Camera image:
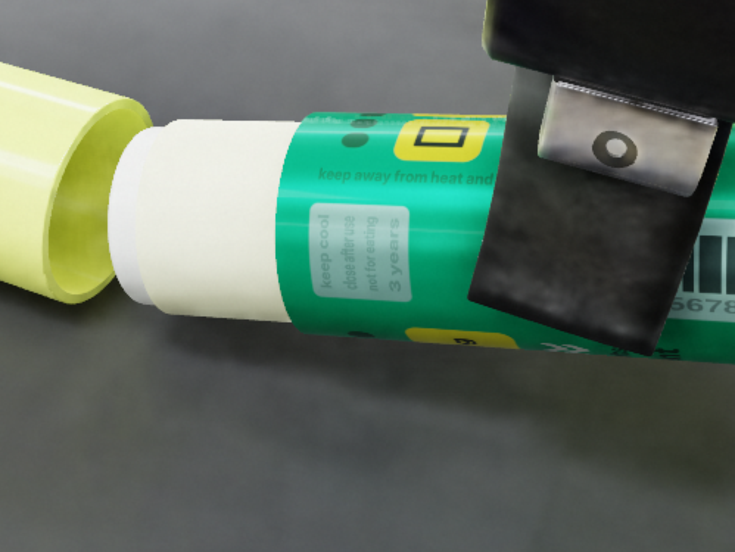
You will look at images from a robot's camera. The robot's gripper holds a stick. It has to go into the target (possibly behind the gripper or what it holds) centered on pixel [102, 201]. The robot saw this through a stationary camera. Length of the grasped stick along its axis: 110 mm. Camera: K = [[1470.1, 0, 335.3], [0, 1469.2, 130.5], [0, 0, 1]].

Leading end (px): (147, 215)
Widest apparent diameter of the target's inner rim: 192 px
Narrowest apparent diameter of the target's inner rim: 87 px
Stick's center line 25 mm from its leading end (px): (315, 222)
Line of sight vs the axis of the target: 63 deg
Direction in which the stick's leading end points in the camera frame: [-0.94, -0.02, 0.33]
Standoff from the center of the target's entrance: 8.5 mm
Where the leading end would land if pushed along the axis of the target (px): (95, 198)
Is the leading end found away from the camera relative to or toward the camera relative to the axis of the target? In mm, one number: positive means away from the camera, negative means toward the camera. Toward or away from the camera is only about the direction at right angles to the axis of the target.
-2.5
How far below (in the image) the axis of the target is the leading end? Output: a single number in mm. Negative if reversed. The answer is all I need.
0.0
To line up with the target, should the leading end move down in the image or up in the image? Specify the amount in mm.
0.0 mm
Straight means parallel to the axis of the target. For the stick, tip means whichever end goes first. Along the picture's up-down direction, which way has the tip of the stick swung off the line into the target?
Downward
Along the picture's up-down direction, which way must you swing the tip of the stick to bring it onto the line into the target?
Upward
